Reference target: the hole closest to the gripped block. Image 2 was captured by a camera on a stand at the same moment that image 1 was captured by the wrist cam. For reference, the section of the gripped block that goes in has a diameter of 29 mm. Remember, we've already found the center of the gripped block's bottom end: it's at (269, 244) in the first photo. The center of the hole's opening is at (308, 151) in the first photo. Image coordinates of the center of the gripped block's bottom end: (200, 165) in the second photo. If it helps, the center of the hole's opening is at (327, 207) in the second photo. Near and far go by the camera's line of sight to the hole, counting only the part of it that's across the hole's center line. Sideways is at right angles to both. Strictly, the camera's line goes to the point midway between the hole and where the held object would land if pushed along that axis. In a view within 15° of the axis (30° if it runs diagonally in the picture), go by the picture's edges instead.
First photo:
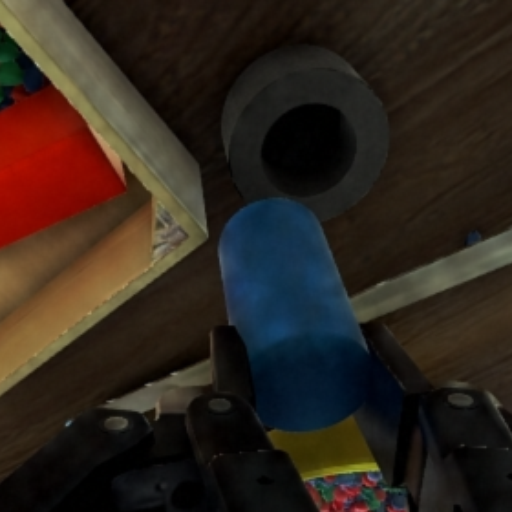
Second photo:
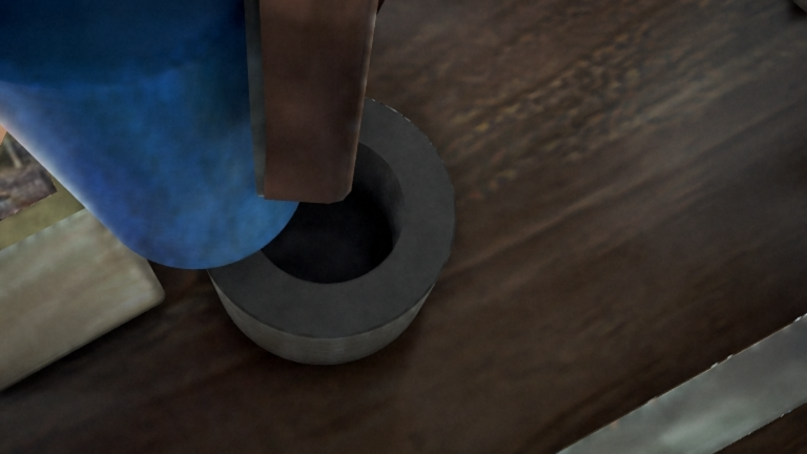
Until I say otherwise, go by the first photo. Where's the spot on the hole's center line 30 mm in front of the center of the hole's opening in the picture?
(326, 187)
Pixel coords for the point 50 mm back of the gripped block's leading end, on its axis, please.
(298, 357)
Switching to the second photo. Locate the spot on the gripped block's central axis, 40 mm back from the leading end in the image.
(139, 22)
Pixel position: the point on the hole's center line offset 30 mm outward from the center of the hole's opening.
(330, 142)
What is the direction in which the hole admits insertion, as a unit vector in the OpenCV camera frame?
[-0.11, 0.31, 0.94]
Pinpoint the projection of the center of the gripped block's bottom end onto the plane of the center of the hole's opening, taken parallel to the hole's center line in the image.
(229, 252)
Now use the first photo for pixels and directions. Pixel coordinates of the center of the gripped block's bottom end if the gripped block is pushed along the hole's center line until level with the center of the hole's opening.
(253, 188)
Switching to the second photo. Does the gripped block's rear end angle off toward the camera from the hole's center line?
yes
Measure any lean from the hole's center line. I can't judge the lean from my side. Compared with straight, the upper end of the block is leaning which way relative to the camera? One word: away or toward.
toward
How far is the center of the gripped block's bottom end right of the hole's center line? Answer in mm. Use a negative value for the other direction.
-19.0
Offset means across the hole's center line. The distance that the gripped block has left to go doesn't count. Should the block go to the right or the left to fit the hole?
It should go to the right.
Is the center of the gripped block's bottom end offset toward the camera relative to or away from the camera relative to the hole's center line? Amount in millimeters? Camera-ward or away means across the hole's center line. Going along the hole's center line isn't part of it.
toward, 6.6 mm
